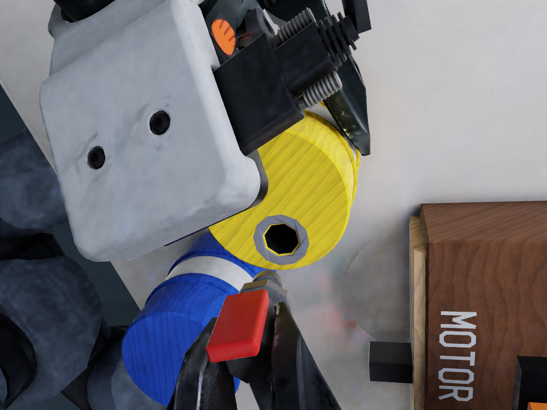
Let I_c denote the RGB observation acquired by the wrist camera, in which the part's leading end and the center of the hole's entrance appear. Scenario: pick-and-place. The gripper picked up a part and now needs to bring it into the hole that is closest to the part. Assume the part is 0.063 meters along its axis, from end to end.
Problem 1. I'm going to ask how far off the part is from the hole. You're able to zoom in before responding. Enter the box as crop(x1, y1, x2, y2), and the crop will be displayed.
crop(160, 200, 350, 390)
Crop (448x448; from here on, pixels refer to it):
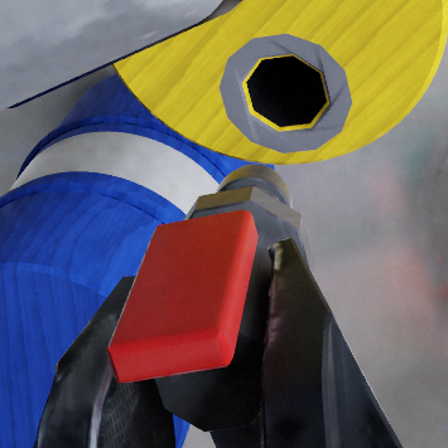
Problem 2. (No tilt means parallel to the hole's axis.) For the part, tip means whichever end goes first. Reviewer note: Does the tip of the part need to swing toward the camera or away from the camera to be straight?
The tip needs to swing 8.3° toward the camera.
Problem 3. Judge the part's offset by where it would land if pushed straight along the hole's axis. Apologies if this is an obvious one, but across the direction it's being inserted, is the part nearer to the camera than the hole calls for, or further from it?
further
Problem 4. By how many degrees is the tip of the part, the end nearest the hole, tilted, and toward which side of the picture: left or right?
3.9° to the left
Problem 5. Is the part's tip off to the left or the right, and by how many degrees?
The left, 3.9°
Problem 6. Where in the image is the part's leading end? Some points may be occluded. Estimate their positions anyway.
(256, 191)
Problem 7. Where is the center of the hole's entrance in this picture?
(285, 94)
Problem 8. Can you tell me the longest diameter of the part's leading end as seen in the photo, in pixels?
66 px
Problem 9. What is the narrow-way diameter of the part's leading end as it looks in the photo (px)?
59 px
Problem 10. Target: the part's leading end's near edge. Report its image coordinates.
(267, 163)
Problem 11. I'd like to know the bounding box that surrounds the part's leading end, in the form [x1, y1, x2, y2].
[223, 160, 289, 220]
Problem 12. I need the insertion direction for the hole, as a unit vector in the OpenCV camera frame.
[0.20, -0.39, 0.90]
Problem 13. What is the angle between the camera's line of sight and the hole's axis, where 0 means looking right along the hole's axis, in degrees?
29.4°
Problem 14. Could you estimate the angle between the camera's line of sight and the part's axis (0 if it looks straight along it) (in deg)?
26.4°
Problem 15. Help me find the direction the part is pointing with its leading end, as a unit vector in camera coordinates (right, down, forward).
[0.09, -0.29, 0.95]
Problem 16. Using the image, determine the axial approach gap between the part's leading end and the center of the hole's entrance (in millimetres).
16.7 mm
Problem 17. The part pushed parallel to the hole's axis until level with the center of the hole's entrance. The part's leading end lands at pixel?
(277, 139)
